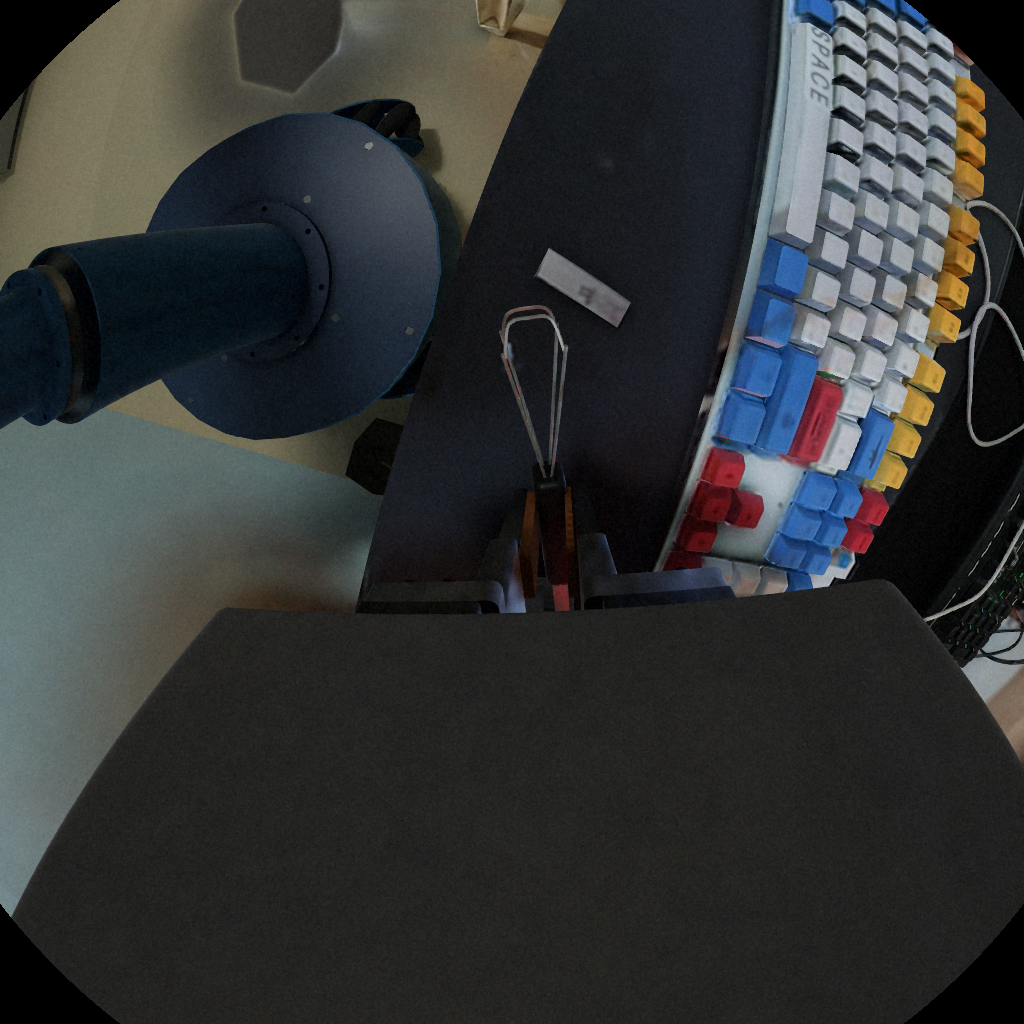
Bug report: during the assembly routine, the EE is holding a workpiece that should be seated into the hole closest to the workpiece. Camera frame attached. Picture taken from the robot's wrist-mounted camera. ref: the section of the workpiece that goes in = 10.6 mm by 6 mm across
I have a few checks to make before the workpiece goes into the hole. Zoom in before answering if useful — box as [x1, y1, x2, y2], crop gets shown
[510, 560, 610, 660]
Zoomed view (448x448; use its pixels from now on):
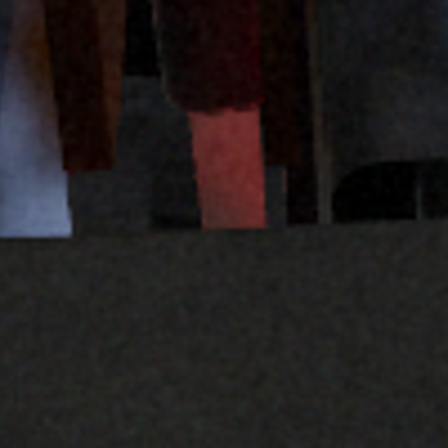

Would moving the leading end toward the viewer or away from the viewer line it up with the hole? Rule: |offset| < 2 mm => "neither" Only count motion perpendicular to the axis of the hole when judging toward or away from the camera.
neither

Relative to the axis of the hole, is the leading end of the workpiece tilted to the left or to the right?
Right

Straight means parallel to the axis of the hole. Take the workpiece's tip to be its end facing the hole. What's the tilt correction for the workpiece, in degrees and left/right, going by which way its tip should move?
12° left

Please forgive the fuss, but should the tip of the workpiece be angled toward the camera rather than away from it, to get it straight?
Yes

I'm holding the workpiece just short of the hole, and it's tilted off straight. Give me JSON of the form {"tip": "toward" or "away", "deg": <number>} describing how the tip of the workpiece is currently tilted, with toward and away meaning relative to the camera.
{"tip": "away", "deg": 4}

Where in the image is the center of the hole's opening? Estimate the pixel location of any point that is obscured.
[193, 215]

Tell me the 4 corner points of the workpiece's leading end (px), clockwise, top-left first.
[195, 177], [254, 169], [268, 258], [207, 267]

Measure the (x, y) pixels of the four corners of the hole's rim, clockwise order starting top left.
[150, 157], [235, 163], [238, 275], [150, 270]

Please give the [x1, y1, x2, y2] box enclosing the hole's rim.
[150, 157, 238, 275]

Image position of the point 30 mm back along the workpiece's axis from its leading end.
[214, 42]

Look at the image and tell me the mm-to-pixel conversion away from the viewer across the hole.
8.3

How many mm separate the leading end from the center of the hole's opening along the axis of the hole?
2 mm

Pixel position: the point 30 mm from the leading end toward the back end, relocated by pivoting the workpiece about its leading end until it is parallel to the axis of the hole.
[286, 38]

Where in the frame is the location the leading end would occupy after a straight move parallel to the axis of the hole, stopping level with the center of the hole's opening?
[227, 230]
